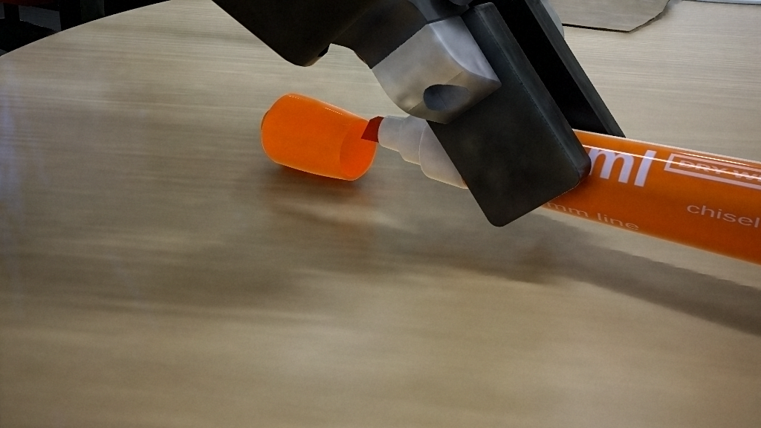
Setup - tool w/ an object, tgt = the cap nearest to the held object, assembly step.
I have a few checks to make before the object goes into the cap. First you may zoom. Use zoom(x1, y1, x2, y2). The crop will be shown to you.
zoom(300, 40, 460, 200)
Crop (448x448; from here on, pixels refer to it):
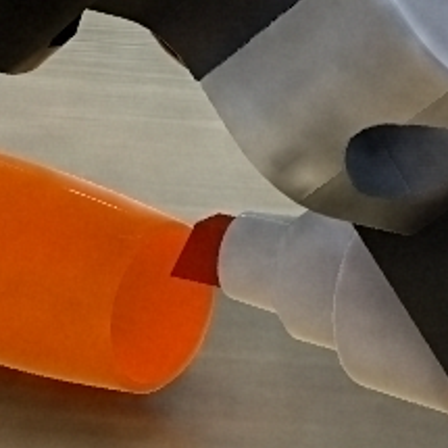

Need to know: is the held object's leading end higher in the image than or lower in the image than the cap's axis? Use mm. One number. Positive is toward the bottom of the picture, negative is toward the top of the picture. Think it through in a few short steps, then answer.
Leading end at x=181, y=253, cap at x=161, y=308
Gap along the axis ≈ 1.9 mm
Pushed straight in, it lands at x=164, y=248
Its miss has a component of 58.6 px toward the top of the picture
Scale that way ≈ 11.99 px/mm
Offset = 58.6 / 11.99 = 4.9 mm
Answer: -4.9

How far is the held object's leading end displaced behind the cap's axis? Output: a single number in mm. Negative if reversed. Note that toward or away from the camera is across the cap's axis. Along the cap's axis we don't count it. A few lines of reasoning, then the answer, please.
Leading end at x=181, y=253, cap at x=161, y=308
Gap along the axis ≈ 1.9 mm
Pushed straight in, it lands at x=164, y=248
Its miss has a component of 13.8 px toward the viewer
Scale that way ≈ 7.29 px/mm
Offset = 13.8 / 7.29 = 1.9 mm
Answer: -1.9

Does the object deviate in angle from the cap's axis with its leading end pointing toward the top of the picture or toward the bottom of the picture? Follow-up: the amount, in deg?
Down, 3°

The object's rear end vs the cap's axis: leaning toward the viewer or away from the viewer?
Away

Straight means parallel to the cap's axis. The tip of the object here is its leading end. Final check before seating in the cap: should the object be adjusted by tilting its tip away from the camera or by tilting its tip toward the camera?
It should be adjusted by tilting its tip 4° away from the camera.

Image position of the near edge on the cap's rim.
x=114, y=295

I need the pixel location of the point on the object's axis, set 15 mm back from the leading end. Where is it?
x=336, y=287

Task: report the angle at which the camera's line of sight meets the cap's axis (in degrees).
53°

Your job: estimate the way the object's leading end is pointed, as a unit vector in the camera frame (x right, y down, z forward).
[-0.83, -0.24, 0.50]

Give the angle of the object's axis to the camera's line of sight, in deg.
57°

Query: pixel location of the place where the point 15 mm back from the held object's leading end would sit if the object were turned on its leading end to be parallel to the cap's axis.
x=327, y=294
